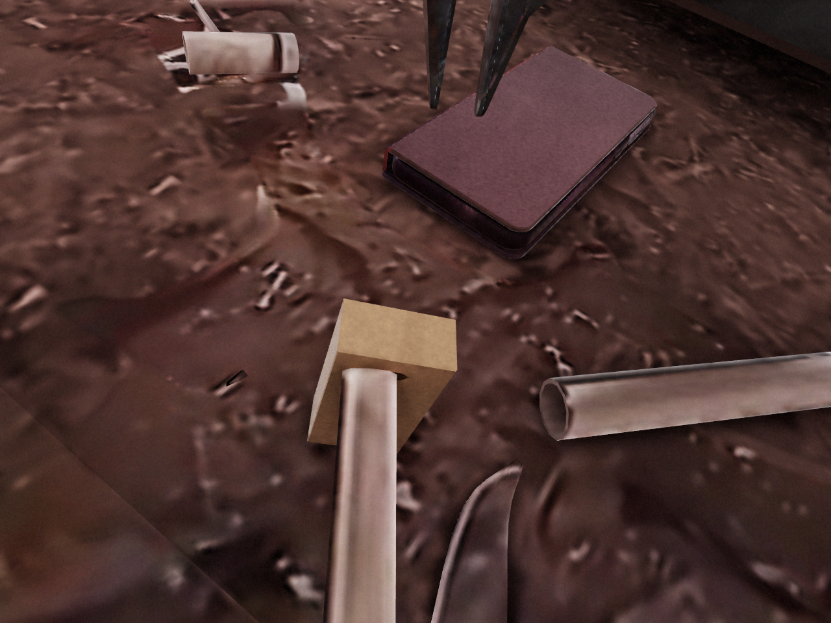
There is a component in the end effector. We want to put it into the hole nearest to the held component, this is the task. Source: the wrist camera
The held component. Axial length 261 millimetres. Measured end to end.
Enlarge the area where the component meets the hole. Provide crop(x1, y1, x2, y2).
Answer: crop(260, 350, 490, 580)
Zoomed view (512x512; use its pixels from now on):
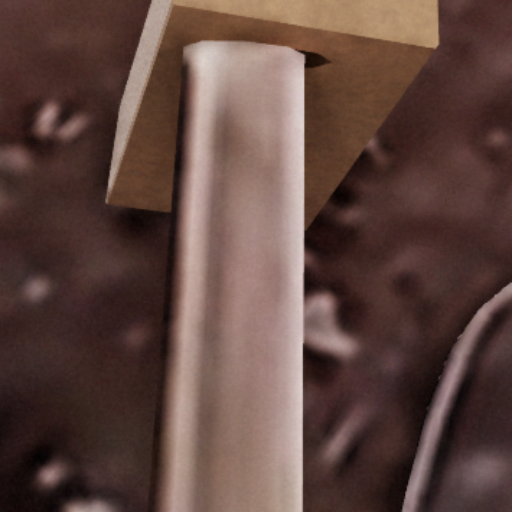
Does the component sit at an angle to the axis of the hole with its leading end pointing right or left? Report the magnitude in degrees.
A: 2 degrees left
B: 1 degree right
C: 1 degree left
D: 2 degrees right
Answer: A
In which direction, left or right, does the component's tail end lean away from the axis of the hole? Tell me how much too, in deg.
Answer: right, 2 degrees
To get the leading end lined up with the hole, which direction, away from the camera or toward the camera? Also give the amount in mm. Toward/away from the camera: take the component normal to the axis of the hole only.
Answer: away, 2 mm
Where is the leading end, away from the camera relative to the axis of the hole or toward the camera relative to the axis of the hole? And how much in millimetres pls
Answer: toward, 2 mm
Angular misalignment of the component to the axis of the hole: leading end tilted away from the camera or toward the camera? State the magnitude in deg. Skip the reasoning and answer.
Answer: away, 1 degree
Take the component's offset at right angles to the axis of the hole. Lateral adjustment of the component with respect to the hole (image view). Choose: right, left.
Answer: Right
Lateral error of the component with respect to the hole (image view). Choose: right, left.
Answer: Left
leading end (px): x=244, y=50
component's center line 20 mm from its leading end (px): x=237, y=214
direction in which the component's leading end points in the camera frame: [-0.02, -0.79, 0.61]
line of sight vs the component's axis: 59 degrees
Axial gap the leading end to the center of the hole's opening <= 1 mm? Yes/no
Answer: yes
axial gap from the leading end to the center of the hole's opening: 1 mm
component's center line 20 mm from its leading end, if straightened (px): x=231, y=215
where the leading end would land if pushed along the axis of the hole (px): x=244, y=45
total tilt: 2 degrees
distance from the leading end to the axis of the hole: 4 mm
